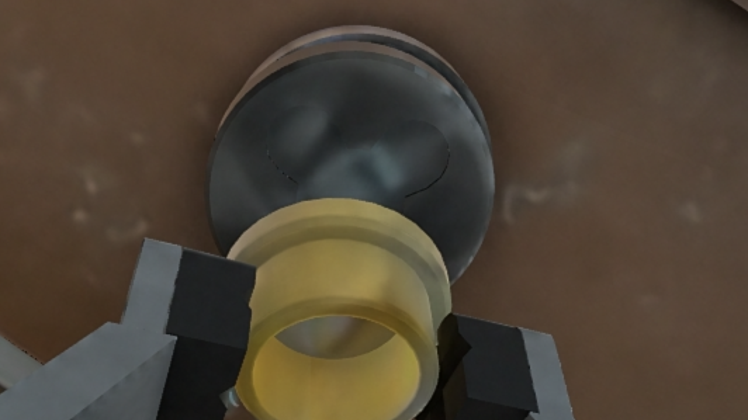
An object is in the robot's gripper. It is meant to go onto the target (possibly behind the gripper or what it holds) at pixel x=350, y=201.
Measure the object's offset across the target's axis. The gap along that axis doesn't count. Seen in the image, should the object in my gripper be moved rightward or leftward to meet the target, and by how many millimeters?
Rightward, 4.1 mm
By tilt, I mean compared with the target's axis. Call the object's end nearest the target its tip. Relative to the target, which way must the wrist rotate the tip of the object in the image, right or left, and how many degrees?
Left, 2 degrees
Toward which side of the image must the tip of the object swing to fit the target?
Left
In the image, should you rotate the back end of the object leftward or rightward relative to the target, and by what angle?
Rightward, 2°
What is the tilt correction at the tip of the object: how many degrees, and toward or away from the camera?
12° away from the camera
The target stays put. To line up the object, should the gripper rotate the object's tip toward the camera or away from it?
Rotate the tip 12° away from the camera.
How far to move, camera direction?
5.2 mm toward the camera.
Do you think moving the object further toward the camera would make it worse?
No
